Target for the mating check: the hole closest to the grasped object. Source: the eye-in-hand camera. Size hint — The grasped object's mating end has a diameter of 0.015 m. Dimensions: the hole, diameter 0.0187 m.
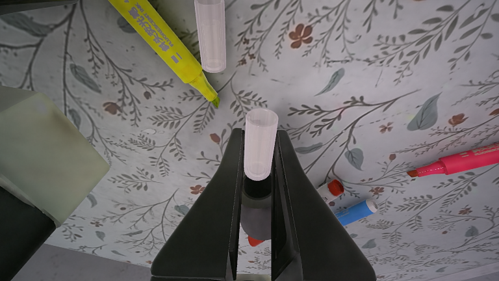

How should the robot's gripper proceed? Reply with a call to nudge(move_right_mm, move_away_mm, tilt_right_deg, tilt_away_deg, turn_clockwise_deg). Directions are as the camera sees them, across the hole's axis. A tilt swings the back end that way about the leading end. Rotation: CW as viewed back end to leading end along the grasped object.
nudge(-0.2, -0.2, -9, -4, 0)
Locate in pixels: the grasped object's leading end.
[257, 170]
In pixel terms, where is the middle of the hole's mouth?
[258, 184]
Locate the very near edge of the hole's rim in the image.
[260, 197]
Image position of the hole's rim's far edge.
[256, 171]
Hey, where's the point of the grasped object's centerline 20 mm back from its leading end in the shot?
[259, 143]
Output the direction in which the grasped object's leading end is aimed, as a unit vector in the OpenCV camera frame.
[-0.04, 0.76, 0.65]
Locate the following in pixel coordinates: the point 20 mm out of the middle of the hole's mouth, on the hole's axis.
[255, 162]
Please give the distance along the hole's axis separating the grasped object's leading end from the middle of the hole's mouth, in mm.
12.5
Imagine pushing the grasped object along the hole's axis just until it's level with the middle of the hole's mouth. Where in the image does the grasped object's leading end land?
[258, 183]
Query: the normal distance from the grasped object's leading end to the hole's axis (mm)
0.3
